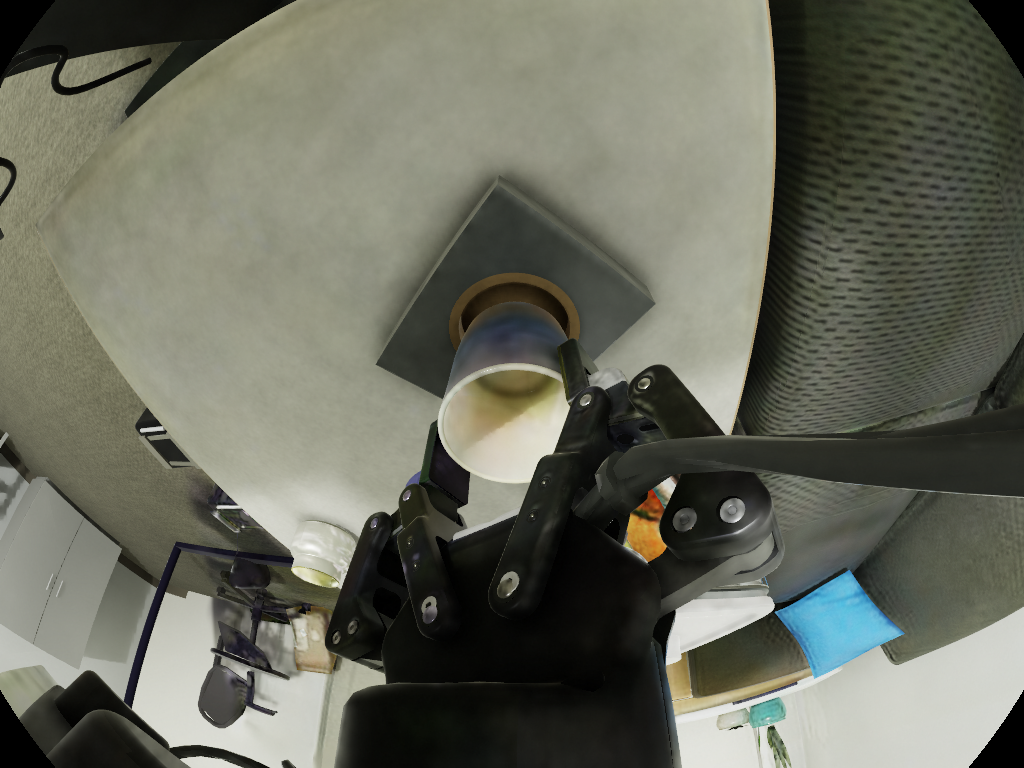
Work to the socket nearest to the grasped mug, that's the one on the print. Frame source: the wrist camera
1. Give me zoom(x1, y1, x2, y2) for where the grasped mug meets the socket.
zoom(380, 240, 650, 510)
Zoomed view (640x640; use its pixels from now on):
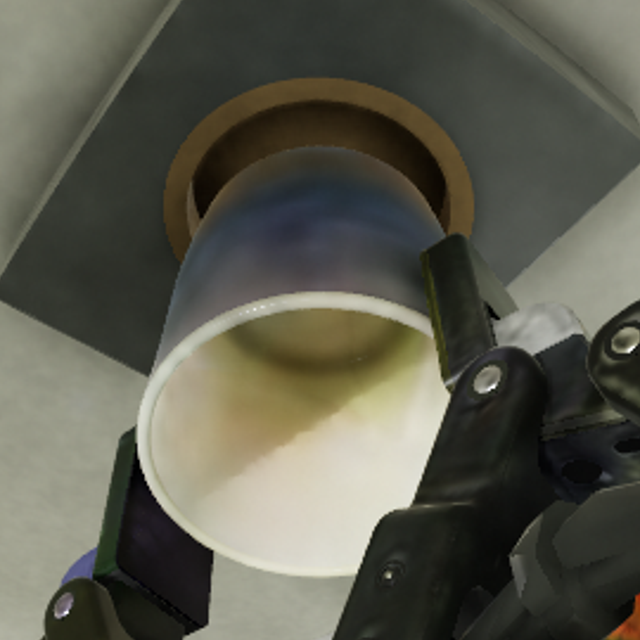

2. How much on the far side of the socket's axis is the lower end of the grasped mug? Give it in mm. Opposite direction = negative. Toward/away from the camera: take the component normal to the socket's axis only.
0.3

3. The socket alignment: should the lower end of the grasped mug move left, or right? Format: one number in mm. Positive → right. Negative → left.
-0.4

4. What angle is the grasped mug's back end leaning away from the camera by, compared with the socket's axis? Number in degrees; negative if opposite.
-7

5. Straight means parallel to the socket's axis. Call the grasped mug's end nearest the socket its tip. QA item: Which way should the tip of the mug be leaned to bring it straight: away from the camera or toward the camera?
The tip should be leaned 7° toward the camera.
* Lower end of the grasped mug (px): [319, 255]
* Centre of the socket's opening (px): [318, 217]
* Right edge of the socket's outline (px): [450, 219]
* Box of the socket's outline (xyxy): [186, 101, 450, 317]
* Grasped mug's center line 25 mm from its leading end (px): [320, 317]
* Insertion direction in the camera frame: [0.01, -0.67, 0.74]
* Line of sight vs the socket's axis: 35°
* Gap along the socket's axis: 14.4 mm
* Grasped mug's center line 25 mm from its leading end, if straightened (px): [318, 330]
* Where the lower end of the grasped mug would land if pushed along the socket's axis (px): [320, 218]
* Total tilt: 7°
